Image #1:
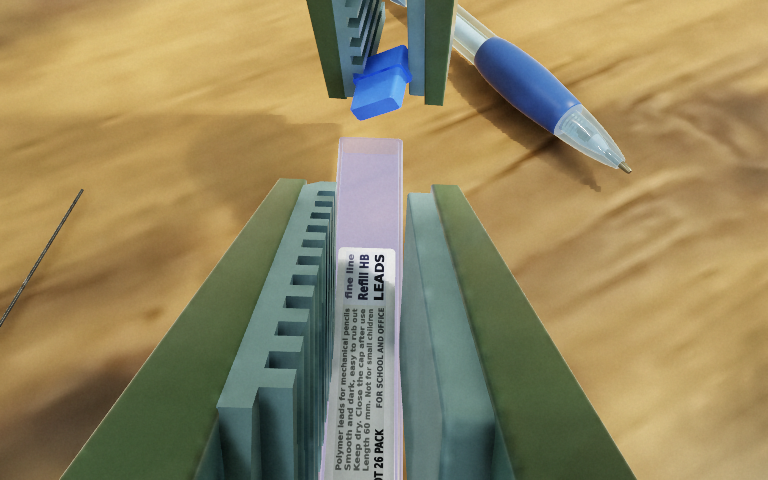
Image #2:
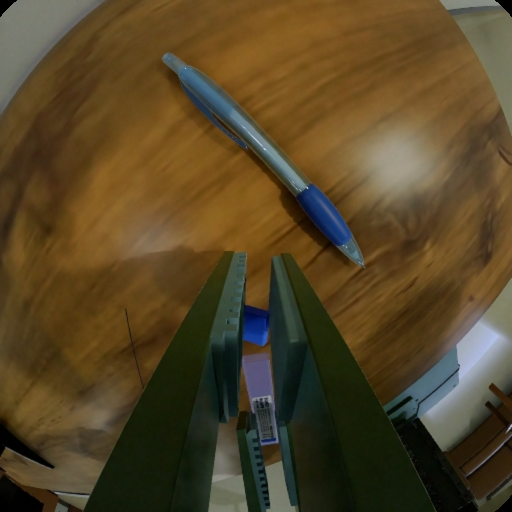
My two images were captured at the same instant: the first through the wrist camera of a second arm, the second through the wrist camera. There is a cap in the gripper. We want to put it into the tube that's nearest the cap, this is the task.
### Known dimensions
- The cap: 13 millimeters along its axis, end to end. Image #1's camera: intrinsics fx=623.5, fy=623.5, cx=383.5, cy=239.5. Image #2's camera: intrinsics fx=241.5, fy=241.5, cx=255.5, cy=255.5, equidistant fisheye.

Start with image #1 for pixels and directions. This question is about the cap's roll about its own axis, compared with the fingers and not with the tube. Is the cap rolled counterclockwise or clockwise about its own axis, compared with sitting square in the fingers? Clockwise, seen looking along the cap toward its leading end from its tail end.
Clockwise
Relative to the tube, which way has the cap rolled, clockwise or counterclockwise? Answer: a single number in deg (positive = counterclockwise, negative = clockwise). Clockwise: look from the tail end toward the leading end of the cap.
-33
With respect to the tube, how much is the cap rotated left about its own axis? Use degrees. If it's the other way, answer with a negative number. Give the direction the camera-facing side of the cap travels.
33
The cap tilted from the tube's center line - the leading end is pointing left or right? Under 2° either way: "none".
Left
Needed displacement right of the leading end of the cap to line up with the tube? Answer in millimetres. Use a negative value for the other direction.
-0.6
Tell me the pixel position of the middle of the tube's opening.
(370, 146)
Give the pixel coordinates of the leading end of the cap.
(375, 109)
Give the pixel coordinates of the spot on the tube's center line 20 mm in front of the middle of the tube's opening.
(373, 65)
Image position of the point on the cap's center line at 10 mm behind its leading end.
(384, 70)
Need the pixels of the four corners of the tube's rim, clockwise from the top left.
(342, 138), (399, 140), (398, 155), (342, 153)
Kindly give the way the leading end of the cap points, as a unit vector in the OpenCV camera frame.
[-0.16, 0.83, -0.54]
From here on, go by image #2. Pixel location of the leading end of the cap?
(254, 340)
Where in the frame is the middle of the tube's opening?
(255, 357)
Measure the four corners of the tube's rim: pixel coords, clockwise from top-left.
(242, 356), (266, 352), (268, 359), (243, 362)
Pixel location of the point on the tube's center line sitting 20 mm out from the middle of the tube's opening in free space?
(248, 314)
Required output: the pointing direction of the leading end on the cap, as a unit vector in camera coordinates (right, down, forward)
[-0.03, 0.95, 0.30]
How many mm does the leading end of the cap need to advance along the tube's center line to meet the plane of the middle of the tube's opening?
8.7 mm
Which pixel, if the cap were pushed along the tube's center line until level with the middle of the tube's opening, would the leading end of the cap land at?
(256, 357)
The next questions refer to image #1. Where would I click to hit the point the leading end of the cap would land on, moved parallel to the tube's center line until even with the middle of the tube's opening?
(374, 146)
